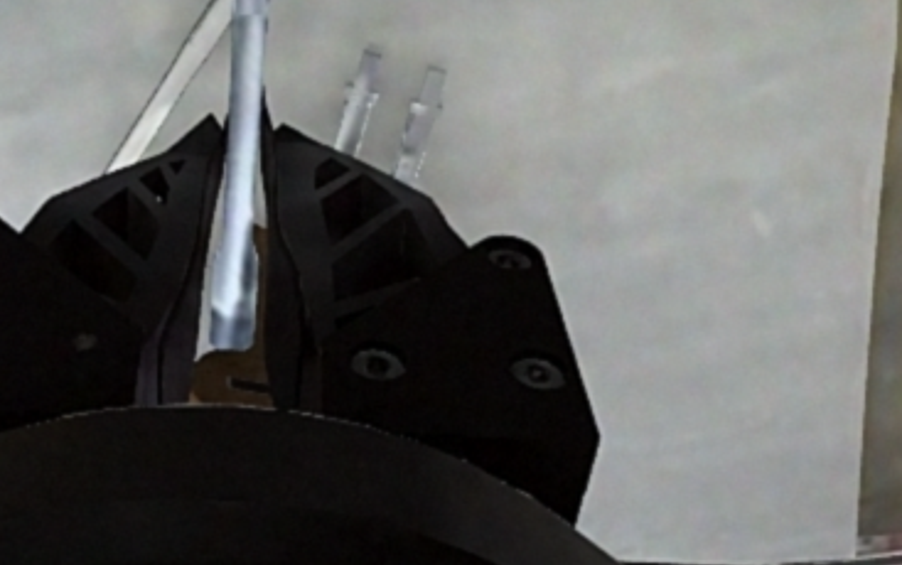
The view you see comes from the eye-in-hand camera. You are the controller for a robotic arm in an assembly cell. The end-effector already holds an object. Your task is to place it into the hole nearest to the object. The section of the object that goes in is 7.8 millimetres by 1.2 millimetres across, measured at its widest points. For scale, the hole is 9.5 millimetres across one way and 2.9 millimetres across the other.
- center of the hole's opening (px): (257, 387)
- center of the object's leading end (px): (231, 348)
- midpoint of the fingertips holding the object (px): (244, 112)
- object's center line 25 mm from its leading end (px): (237, 232)
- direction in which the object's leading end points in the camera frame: [-0.06, 0.85, 0.53]
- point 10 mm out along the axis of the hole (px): (269, 341)
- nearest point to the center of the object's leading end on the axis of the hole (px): (261, 371)
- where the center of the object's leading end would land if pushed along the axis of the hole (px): (226, 364)
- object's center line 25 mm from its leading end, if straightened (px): (261, 228)
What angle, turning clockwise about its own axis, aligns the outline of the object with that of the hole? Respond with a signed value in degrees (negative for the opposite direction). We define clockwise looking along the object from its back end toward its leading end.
0
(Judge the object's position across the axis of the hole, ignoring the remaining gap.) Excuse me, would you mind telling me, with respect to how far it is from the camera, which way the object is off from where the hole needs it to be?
Too far from the camera
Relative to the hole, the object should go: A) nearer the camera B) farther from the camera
A
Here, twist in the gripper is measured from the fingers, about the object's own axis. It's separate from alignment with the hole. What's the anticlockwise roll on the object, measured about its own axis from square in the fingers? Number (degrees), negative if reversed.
0
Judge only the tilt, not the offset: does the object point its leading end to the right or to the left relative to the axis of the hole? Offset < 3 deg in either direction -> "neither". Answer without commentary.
right
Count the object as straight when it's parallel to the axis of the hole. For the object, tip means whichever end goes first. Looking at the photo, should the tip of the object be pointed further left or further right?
It should be pointed further left.
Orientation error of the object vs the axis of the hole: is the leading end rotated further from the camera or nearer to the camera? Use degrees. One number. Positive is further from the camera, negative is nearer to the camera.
6
